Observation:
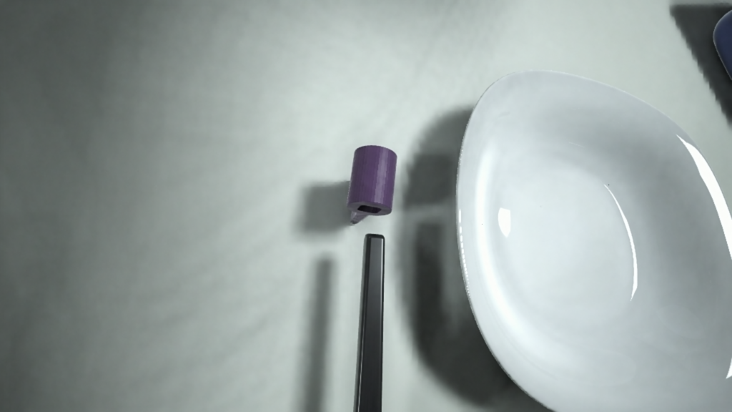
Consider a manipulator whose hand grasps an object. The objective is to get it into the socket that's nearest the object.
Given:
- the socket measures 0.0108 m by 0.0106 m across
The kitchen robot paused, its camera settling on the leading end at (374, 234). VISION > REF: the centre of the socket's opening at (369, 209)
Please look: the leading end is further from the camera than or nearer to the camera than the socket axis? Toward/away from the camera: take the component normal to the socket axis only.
Further

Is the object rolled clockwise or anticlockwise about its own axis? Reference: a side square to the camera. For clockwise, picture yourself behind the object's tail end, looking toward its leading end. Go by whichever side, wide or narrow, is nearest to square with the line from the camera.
Clockwise

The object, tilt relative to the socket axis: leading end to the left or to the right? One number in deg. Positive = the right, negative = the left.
-4

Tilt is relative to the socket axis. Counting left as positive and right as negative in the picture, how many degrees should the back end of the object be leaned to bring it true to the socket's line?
4°

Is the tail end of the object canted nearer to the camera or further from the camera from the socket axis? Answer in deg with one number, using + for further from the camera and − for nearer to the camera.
1

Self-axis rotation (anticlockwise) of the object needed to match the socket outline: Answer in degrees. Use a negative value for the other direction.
-2

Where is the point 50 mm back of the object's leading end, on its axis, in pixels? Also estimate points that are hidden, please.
(369, 345)

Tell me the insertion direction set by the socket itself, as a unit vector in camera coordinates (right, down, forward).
[0.12, -0.95, 0.29]

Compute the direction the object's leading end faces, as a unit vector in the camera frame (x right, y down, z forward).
[0.05, -0.96, 0.27]

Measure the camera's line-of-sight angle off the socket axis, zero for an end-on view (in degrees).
74°

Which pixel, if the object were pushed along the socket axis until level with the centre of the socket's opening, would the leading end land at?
(377, 211)

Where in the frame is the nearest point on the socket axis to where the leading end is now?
(366, 231)
